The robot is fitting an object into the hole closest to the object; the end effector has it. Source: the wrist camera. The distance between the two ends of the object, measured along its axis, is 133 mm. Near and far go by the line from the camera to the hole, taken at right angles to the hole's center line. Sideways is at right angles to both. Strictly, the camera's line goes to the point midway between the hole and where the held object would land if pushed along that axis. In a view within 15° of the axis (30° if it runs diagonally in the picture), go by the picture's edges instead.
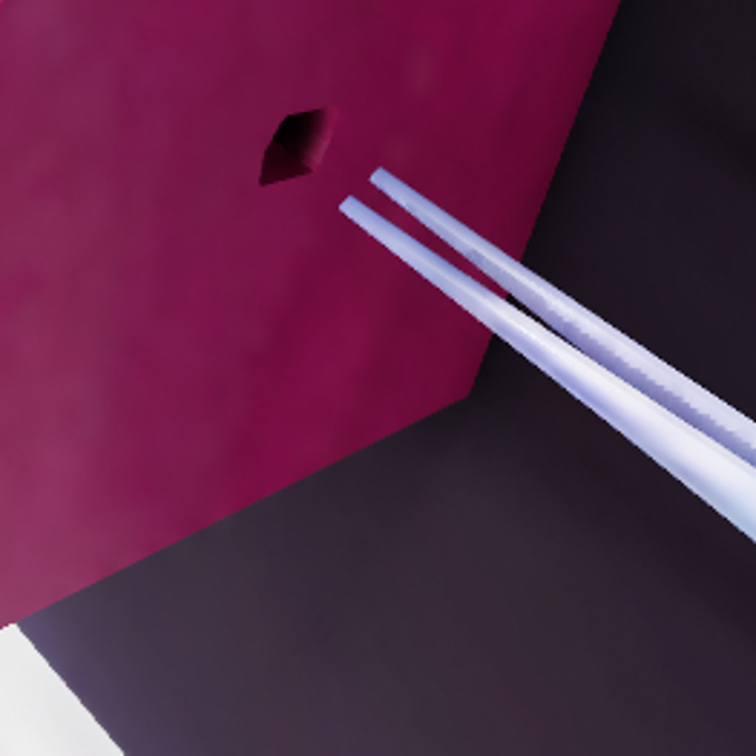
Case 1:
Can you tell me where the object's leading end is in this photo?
(359, 188)

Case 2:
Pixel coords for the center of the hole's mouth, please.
(298, 145)

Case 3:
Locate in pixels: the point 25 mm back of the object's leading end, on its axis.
(649, 405)

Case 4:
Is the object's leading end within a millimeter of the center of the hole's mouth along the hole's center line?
No

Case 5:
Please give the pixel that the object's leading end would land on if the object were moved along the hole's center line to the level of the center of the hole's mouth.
(271, 118)

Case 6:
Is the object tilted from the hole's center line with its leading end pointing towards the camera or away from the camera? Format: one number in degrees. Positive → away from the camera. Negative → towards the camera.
-10

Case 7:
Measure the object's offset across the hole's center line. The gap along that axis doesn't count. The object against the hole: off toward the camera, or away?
toward the camera

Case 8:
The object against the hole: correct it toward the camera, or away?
away
